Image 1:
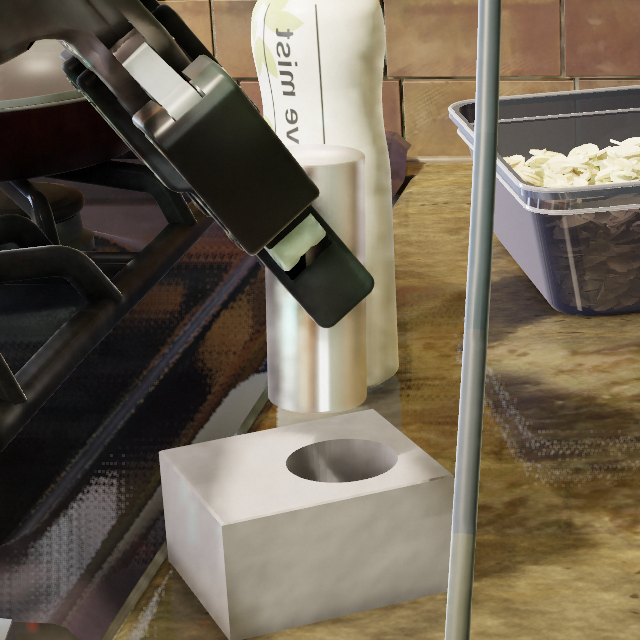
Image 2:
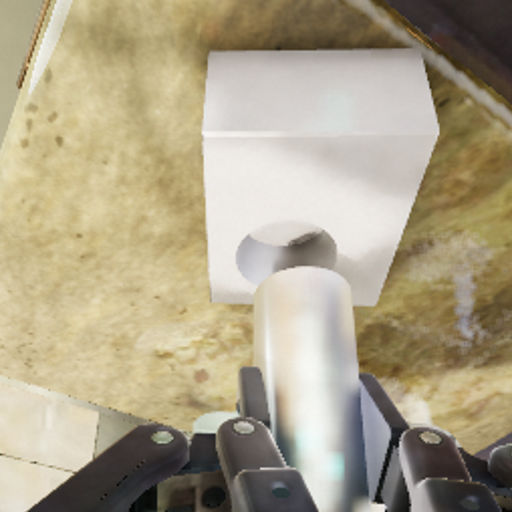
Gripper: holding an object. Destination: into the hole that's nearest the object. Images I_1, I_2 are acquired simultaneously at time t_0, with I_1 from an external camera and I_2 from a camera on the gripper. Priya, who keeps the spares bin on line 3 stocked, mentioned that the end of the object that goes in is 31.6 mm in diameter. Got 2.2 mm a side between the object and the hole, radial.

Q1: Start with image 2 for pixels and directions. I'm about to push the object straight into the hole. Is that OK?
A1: No. Swing the object's back end 3.7 degrees nearer to the camera, pivoting on its leading end. Shift the object 5 mm to the left and 5 mm further from the camera. Then slide it straight in.
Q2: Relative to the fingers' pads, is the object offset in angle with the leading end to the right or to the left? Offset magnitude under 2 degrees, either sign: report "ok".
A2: ok
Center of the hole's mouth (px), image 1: (341, 460)
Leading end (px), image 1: (317, 397)
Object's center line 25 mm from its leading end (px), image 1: (317, 322)
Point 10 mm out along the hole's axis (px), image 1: (340, 431)
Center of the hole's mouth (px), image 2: (285, 258)
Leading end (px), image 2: (301, 295)
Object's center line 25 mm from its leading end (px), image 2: (304, 363)
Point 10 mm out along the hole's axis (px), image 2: (286, 280)
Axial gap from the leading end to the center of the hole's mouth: 21 mm
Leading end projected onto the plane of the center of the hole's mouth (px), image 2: (299, 247)
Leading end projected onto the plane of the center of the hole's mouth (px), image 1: (321, 458)
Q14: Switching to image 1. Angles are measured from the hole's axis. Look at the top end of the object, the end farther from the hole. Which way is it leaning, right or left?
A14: Right
